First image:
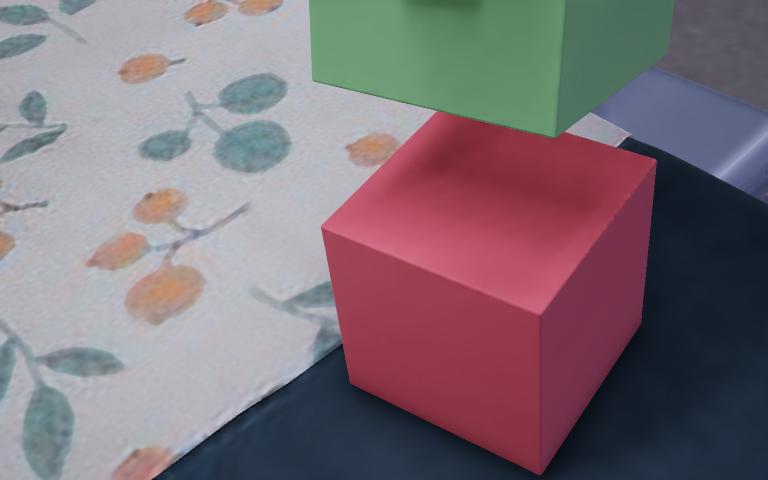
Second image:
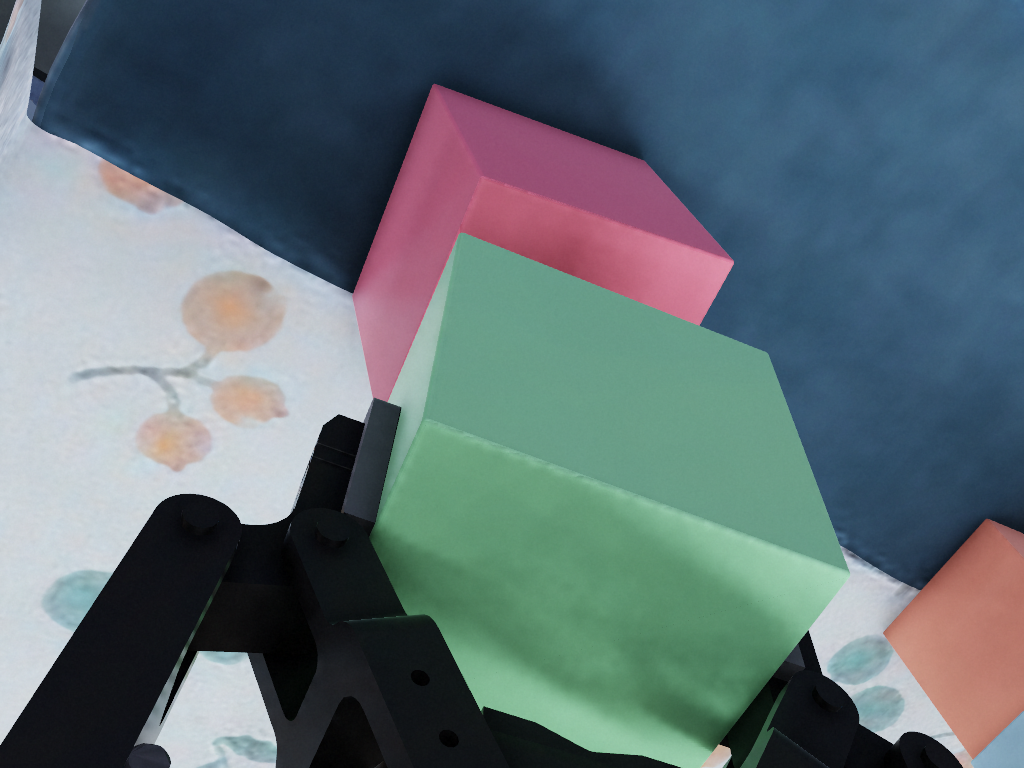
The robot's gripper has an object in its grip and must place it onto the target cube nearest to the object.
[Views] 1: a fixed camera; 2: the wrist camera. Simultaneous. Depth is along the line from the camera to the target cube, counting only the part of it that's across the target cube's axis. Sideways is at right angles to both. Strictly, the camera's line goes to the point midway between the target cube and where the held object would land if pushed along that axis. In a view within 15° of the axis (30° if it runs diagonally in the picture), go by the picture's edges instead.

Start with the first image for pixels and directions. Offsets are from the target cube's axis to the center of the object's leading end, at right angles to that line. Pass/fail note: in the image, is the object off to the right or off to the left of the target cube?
Off to the right
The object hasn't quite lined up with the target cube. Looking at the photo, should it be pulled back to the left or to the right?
It should be pulled back to the left.
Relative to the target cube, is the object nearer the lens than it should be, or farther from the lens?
Farther
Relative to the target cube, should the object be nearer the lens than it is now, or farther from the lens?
Nearer
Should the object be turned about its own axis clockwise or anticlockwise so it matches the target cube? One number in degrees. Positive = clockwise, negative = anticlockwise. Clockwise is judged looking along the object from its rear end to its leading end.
+0.7
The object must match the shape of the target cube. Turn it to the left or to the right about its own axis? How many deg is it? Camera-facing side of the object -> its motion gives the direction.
0.7° left
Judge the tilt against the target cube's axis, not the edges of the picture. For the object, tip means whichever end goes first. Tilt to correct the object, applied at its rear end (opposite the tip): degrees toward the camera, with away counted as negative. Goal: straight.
14.1°
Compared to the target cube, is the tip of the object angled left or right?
Left.
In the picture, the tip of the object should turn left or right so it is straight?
right
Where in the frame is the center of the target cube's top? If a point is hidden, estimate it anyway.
(490, 191)
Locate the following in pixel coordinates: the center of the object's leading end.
(494, 68)
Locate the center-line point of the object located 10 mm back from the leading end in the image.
(495, 31)
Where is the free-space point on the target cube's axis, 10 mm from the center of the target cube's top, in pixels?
(489, 164)
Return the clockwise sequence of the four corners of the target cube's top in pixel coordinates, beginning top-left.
(317, 226), (450, 95), (659, 158), (541, 316)
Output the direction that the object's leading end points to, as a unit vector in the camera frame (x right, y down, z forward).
[0.02, 0.88, 0.48]
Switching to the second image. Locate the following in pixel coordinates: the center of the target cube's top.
(555, 344)
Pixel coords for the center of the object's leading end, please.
(549, 424)
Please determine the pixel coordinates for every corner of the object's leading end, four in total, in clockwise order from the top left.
(460, 228), (769, 352), (621, 585), (349, 490)
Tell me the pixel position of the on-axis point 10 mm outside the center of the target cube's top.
(565, 365)
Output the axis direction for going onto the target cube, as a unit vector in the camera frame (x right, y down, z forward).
[-0.22, -0.53, 0.82]
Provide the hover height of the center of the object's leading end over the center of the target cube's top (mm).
34.6
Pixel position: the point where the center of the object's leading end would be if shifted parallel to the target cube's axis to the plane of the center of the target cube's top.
(514, 345)
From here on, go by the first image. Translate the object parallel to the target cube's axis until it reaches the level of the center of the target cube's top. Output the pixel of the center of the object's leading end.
(497, 168)
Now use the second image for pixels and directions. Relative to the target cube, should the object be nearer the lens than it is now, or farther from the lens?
Farther
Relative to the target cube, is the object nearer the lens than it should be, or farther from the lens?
Nearer
